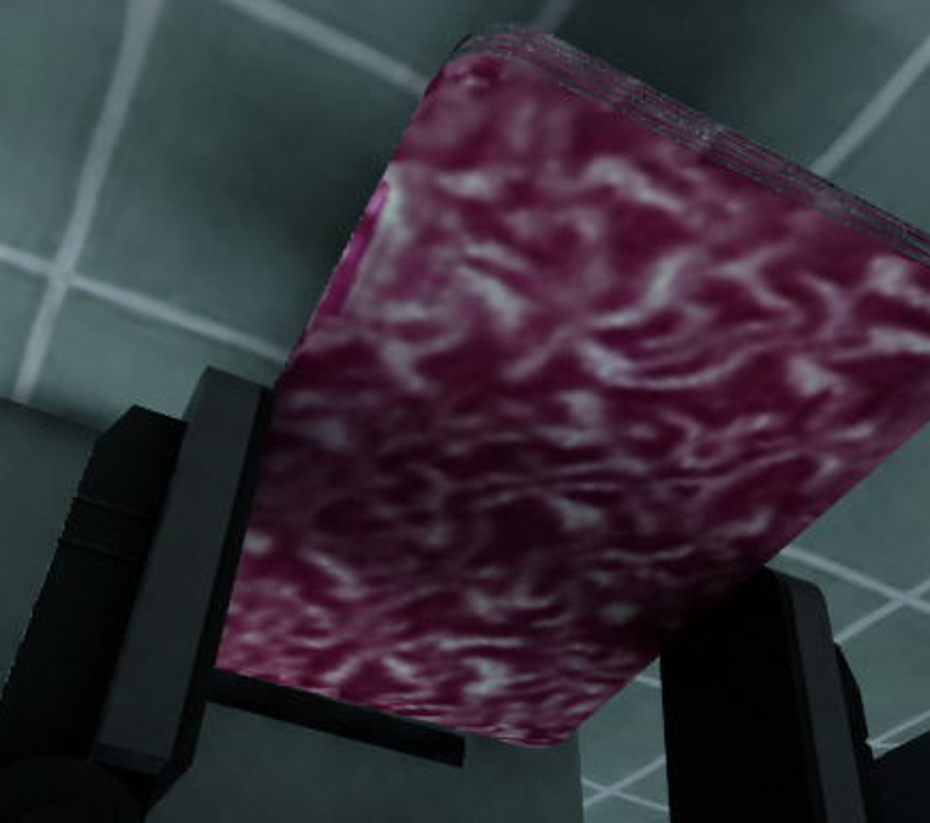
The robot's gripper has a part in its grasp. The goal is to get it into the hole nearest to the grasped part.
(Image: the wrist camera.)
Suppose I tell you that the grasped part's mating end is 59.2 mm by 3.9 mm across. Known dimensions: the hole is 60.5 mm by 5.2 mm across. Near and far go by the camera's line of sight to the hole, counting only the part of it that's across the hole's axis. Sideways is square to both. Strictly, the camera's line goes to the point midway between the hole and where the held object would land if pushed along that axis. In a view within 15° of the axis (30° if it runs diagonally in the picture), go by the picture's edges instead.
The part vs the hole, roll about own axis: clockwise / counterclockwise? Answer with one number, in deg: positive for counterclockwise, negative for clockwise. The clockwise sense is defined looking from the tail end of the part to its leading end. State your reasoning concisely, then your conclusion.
Across its leading end, its midline runs from x=155, y=637 to x=533, y=738
Matched to the hole, that would run from x=155, y=640 to x=533, y=736
So it's rolled about 1° clockwise
So: -1
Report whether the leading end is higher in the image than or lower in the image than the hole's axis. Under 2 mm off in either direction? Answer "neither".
lower
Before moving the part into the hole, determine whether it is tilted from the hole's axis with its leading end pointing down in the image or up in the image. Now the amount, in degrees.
down, 4°
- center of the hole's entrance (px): x=285, y=704
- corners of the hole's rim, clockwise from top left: x=84, y=631, x=465, y=737, x=465, y=769, x=73, y=665
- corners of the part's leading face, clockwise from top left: x=162, y=625, x=534, y=726, x=536, y=752, x=155, y=652
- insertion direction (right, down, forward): [-0.50, 0.58, 0.64]
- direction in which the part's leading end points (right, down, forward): [-0.46, 0.64, 0.62]
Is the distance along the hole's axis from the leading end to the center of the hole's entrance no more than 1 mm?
no
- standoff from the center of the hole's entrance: 15.7 mm
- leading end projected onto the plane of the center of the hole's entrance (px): x=309, y=735
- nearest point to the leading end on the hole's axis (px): x=330, y=657
